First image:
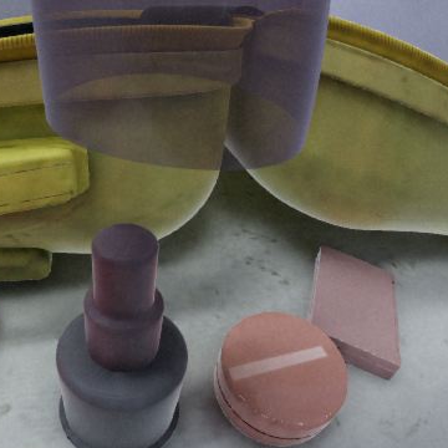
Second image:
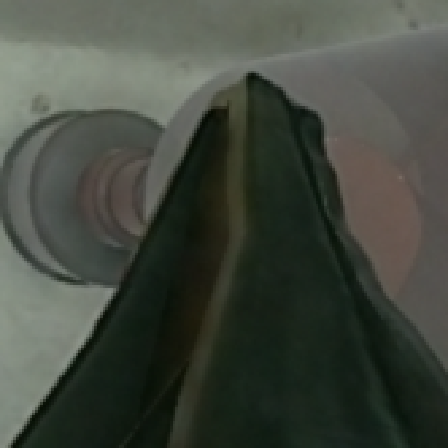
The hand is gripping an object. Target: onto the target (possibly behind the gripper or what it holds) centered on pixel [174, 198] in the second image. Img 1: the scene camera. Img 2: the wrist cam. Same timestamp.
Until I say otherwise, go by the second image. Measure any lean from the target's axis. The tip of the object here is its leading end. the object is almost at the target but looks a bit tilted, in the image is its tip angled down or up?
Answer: its tip is angled up.
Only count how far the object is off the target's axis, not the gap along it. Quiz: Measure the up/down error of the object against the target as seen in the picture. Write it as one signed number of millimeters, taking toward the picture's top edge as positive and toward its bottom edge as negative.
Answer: -2 mm
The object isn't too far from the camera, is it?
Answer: Yes, it is.
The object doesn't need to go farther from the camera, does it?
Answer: No, it doesn't.
